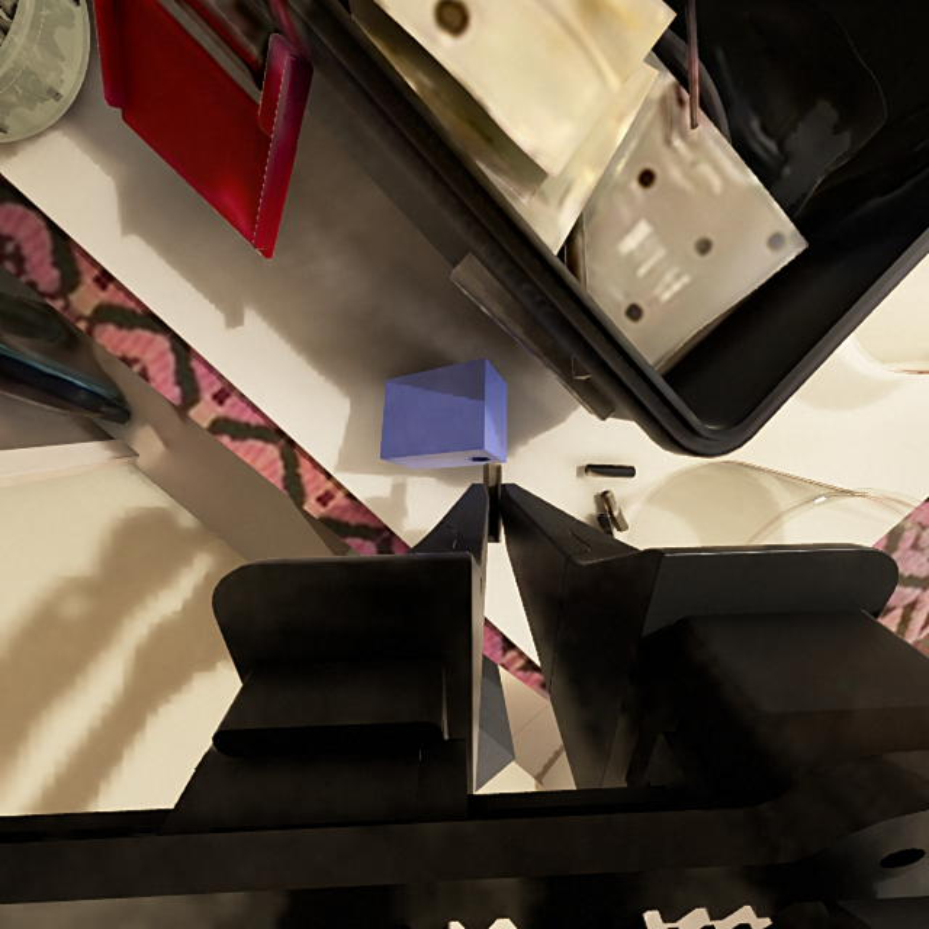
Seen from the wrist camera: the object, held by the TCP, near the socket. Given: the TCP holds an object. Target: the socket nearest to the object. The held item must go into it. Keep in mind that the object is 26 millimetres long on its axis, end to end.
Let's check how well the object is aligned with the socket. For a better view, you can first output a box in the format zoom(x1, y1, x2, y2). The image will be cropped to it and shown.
zoom(420, 420, 580, 580)
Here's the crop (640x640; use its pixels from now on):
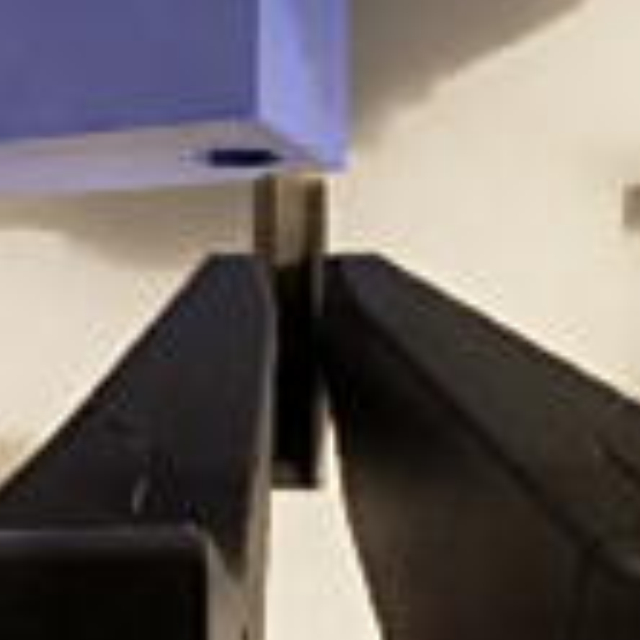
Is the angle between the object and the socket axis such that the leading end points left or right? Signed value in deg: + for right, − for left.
0
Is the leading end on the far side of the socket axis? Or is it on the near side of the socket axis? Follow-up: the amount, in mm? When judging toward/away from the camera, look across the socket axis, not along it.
Unclear from this view: probably between 8.0 mm to the near side and 2.0 mm to the far side. A closer look or another angle would help.
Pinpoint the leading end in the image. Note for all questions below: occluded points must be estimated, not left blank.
(290, 177)
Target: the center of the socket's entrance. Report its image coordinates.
(236, 158)
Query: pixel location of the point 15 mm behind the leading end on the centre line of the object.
(290, 354)
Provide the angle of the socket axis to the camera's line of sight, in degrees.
77
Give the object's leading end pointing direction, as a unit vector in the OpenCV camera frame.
[0.02, -0.98, 0.18]
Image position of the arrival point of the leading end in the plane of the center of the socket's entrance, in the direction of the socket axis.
(290, 147)
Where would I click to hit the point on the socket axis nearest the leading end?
(236, 187)
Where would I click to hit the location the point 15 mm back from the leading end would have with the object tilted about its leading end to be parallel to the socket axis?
(288, 354)
